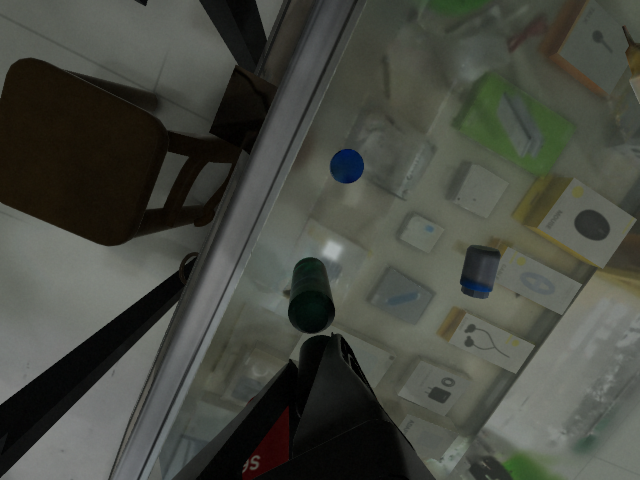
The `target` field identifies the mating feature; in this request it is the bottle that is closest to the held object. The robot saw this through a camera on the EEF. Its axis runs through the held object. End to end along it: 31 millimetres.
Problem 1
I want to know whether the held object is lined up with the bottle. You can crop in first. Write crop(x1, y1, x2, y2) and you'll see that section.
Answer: crop(270, 290, 370, 390)
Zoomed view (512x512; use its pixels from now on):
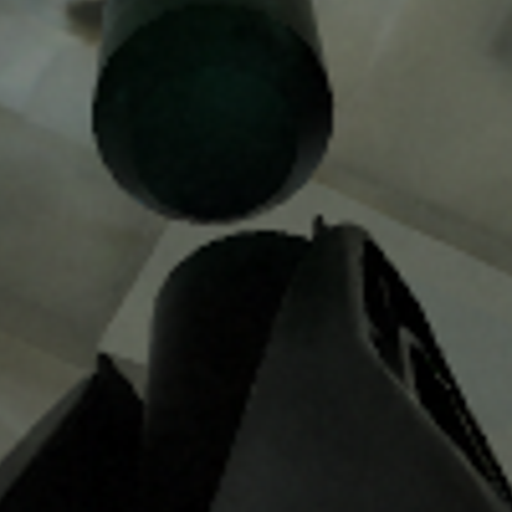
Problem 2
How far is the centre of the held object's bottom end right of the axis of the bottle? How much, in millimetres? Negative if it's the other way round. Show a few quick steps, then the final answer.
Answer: Leading end at (261, 326), bottle at (215, 144)
Gap along the axis ≈ 28.1 mm
Pushed straight on, it lands at (247, 173)
Its miss has a component of 30.9 px right
Scale that way ≈ 8.81 px/mm
Offset = 30.9 / 8.81 = 3.5 mm
So: 3.5
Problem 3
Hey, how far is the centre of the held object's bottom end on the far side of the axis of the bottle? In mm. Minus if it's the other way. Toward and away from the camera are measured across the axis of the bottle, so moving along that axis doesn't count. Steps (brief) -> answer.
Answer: Leading end at (261, 326), bottle at (215, 144)
Gap along the axis ≈ 28.1 mm
Pushed straight on, it lands at (247, 173)
Its miss has a component of 31.7 px away from the camera
Scale that way ≈ 8.0 px/mm
Offset = 31.7 / 8.0 = 4.0 mm
So: 4.0
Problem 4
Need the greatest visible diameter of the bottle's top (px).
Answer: 179 px
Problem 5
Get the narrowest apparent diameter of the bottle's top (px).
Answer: 161 px
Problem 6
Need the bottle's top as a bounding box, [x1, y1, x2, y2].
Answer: [125, 62, 303, 224]
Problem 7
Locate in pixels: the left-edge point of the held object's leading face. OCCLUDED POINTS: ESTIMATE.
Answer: (150, 333)
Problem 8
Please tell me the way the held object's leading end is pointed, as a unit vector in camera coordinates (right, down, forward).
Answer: [-0.02, -0.27, 0.96]
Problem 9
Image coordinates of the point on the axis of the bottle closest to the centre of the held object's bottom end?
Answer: (221, 292)
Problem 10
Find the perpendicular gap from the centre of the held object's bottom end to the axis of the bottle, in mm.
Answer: 5.3 mm
